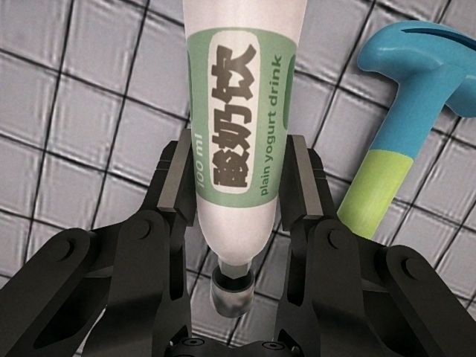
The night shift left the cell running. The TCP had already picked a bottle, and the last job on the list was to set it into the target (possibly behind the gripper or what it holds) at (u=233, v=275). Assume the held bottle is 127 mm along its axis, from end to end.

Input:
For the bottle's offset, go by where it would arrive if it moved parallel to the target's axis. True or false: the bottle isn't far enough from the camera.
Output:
False
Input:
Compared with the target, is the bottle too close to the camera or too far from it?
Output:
Too far
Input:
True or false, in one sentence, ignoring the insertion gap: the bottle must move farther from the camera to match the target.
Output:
False, it must not move farther from the camera.
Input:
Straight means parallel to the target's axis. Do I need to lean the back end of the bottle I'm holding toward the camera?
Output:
No.
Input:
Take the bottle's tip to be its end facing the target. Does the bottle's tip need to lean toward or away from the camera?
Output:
It needs to lean toward the camera.
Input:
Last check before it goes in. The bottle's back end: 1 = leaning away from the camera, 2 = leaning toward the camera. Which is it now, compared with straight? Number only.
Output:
2
